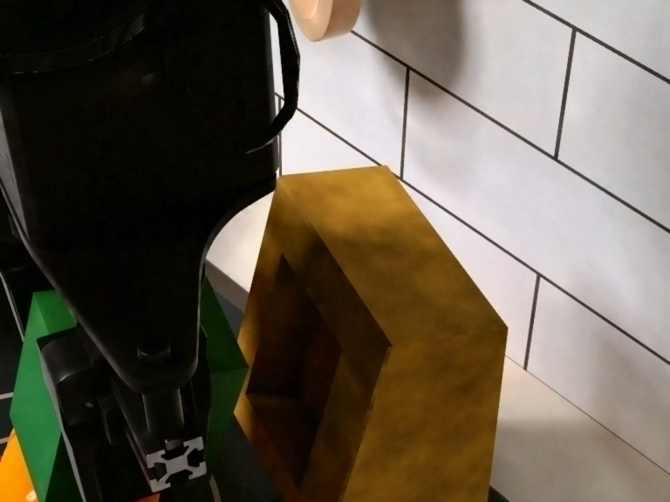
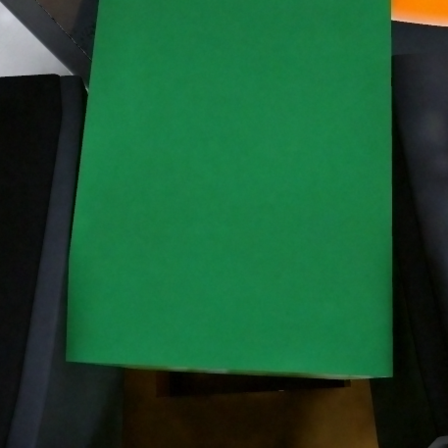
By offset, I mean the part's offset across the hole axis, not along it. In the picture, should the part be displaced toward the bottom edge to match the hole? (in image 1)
Yes
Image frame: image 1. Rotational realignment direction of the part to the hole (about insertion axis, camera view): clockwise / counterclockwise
counterclockwise
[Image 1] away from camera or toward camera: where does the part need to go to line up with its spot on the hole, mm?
toward camera, 1.2 mm
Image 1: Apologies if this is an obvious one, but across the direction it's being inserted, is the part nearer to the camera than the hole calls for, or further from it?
further
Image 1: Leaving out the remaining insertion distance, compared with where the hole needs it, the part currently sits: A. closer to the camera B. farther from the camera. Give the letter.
B
